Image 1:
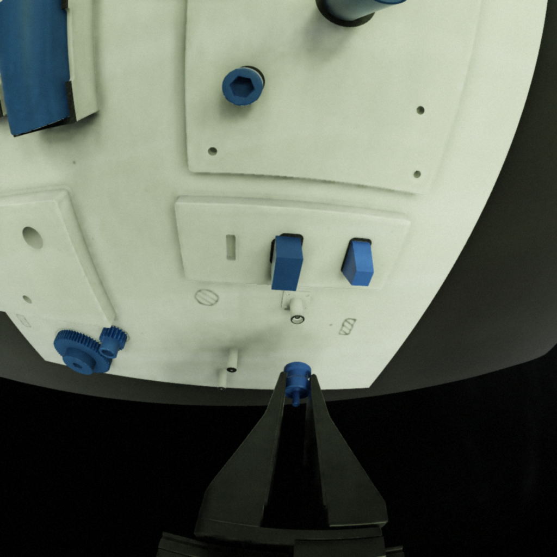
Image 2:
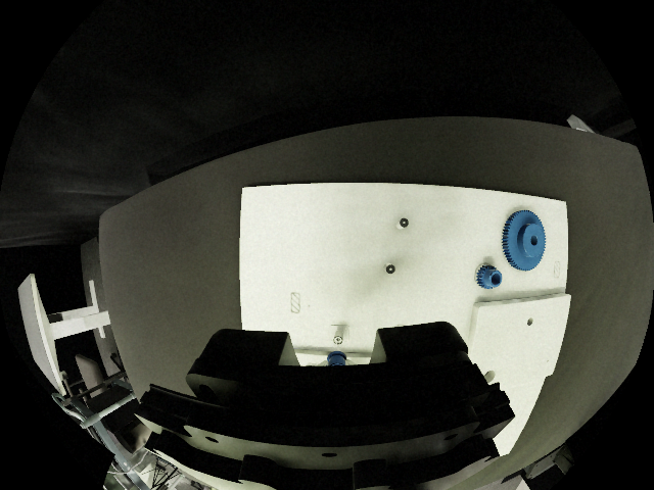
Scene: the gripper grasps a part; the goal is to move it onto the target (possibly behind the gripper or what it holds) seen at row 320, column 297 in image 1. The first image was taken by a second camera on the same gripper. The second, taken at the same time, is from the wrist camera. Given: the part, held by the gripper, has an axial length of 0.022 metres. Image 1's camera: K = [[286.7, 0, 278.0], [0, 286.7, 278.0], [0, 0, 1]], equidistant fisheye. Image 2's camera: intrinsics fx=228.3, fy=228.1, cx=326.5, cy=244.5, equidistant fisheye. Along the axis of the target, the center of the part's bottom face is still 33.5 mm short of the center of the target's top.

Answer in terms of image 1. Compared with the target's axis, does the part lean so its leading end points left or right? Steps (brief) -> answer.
Leading end at (297, 369)
20 mm back along its center line: (295, 401)
If it were straight, that would be at (299, 404)
The difference has a component of 3.6 px left
At about 2.05 px/mm, that's 3.6 / 2.05 = 1.8 mm
Its back end leans asin(1.8 / 20) = 5° that way, so its leading end points right
So: Right
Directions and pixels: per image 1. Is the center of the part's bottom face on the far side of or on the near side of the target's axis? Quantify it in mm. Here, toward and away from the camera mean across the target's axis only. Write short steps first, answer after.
Image 1: leading end at (297, 369), target at (297, 320)
Image 2: leading end at (336, 358), target at (338, 340)
Let g be the gap along the axis, d the offset away from image 1's camera, and s the offset to the right in image 1
s ≈ -2.1 mm
In image 1 it looks 26.3 mm out along the axis: 0.79 g + 0.61 d = 26.3
In image 2 it looks 13.4 mm out along the axis: 0.41 g - 0.86 d + 0.32 s = 13.4
Solving: g = 33.6 mm, d = -0.4 mm
So: 0.4 mm to the near side
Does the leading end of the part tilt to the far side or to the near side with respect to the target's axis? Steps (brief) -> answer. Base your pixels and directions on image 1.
If it were straight, the part would be seen about 62° from end-on
It's seen about 53° from end-on
Its back end leans 62 - 53 = 9° to the near side, so its leading end points to the far side
So: Far side
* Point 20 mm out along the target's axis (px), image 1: (299, 348)
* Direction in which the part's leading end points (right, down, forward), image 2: [0.02, -0.13, 0.99]
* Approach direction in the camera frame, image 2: [0.13, 0.01, 0.99]
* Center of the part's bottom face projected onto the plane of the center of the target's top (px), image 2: (340, 340)
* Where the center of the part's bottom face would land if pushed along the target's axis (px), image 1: (294, 319)
